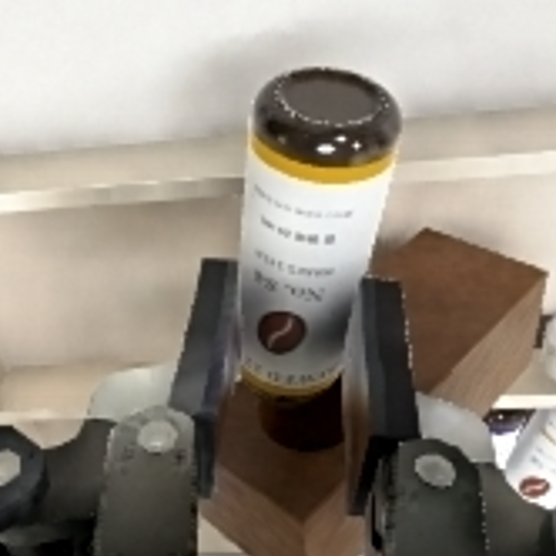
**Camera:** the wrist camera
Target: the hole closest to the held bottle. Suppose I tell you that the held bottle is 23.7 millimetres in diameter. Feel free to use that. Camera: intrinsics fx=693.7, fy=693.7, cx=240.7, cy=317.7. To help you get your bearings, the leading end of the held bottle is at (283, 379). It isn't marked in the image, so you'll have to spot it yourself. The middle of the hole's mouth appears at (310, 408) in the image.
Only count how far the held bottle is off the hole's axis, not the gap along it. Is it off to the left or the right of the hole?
left
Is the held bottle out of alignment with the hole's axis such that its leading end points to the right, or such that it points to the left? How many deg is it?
Left, 10 deg
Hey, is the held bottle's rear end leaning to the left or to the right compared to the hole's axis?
Right
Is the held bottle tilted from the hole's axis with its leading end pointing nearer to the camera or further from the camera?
Further
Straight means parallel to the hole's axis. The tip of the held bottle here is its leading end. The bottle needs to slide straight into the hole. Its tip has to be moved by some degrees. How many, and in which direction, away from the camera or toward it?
7 degrees, toward the camera.
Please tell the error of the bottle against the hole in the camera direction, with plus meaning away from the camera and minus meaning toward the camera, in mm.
+1.7 mm
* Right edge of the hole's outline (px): (363, 403)
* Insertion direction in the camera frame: [0.13, 0.75, 0.65]
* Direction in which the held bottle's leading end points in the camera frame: [-0.06, 0.68, 0.73]
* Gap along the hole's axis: 8.8 mm
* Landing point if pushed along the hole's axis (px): (287, 405)
